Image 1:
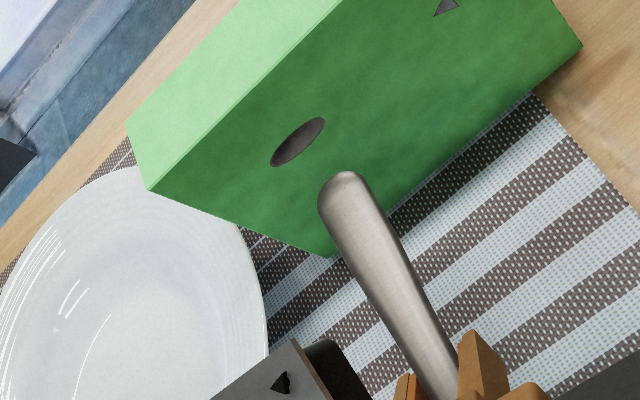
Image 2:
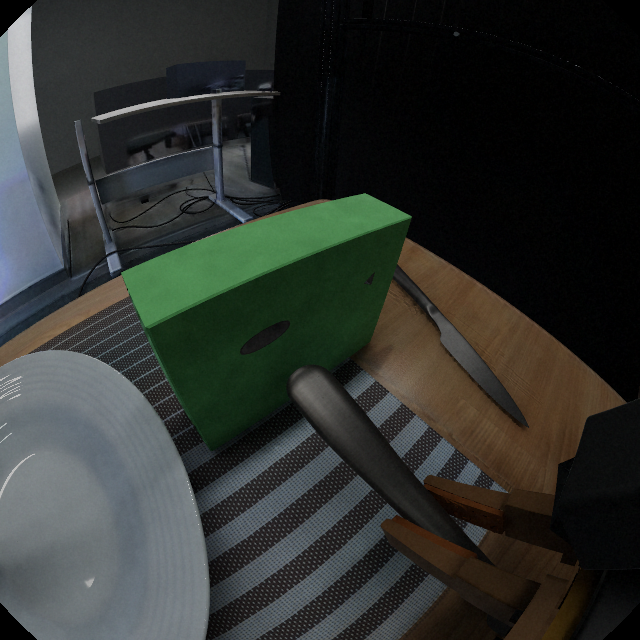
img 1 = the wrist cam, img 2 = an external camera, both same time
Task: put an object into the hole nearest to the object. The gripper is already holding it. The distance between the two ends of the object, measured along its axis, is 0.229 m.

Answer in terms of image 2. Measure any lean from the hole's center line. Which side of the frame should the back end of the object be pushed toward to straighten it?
Right
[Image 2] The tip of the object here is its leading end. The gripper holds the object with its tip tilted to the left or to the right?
The tip is tilted to the right.
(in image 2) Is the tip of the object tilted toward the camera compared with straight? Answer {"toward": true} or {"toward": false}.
{"toward": true}
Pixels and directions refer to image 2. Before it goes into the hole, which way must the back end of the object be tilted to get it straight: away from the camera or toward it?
The back end must be tilted 5.9° toward the camera.
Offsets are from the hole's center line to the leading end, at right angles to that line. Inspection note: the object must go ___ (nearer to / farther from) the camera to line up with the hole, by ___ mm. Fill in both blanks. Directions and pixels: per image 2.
Nearer to, 5.8 mm
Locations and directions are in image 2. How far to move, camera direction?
5.8 mm toward the camera.
